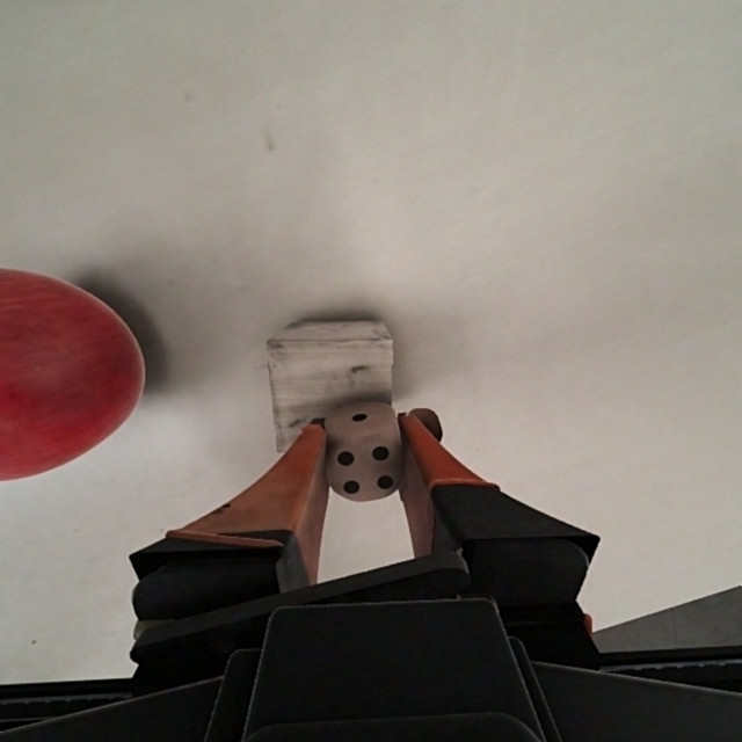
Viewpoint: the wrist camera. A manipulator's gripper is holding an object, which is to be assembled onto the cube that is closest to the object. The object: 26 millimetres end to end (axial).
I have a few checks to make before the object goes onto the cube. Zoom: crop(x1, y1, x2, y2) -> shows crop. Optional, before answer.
crop(140, 260, 500, 620)
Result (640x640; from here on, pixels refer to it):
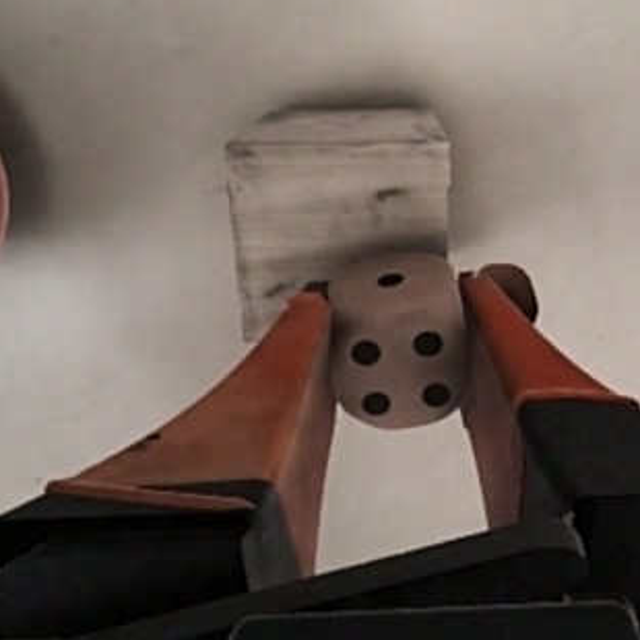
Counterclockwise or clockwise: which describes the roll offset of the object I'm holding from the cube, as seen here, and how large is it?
Counterclockwise, 7.9°.
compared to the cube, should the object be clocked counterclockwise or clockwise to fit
clockwise
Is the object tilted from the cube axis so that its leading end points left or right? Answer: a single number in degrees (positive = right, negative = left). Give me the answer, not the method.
0.1
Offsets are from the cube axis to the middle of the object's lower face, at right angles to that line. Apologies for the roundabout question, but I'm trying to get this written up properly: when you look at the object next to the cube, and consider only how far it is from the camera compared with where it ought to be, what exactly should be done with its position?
Move it closer to the camera
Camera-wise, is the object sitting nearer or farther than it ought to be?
farther
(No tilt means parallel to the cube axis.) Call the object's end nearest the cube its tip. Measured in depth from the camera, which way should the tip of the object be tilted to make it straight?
Away from the camera
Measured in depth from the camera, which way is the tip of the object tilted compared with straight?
Toward the camera
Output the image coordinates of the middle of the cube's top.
[341, 247]
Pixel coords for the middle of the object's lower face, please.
[398, 303]
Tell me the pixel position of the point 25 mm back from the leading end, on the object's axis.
[401, 370]
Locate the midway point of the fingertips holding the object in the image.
[398, 314]
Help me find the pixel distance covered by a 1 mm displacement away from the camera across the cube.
4.1
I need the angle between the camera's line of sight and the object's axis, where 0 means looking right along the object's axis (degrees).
29.8°
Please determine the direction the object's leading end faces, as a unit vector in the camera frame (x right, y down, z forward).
[-0.04, -0.33, 0.94]
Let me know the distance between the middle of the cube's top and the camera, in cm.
12.8 cm
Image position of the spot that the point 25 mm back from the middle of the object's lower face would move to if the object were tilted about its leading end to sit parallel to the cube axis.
[402, 366]
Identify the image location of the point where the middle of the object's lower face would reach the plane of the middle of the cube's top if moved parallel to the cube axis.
[398, 302]
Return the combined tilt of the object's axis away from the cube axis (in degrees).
2.3°
